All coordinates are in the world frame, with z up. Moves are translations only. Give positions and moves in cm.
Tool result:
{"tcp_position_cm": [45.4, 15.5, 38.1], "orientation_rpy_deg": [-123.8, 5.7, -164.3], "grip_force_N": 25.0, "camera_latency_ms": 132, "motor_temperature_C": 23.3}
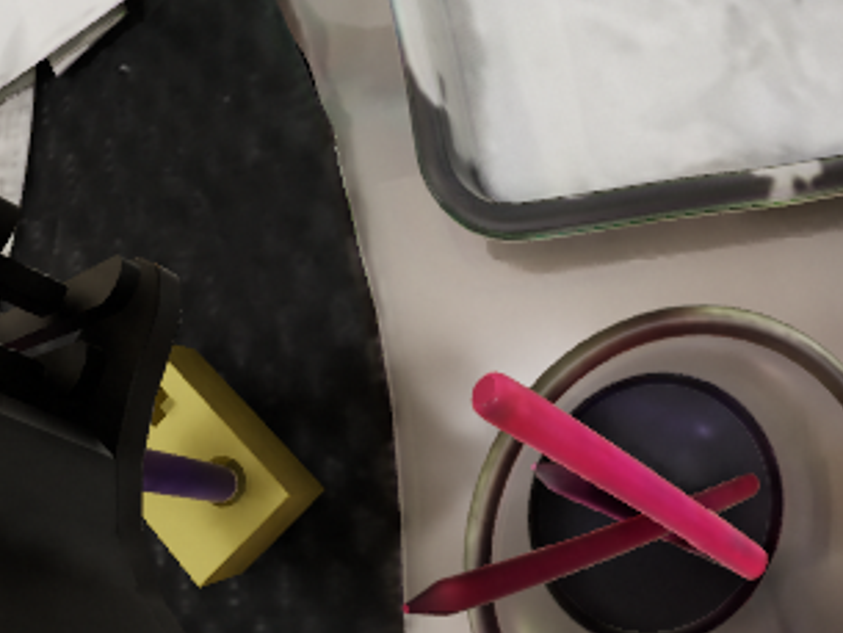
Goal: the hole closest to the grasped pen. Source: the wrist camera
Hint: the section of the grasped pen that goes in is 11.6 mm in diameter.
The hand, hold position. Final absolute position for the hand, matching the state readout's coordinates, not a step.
[45.4, 15.5, 38.1]
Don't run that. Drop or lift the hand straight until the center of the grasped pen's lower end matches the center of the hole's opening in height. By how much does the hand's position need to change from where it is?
[0.0, 0.0, -0.4]
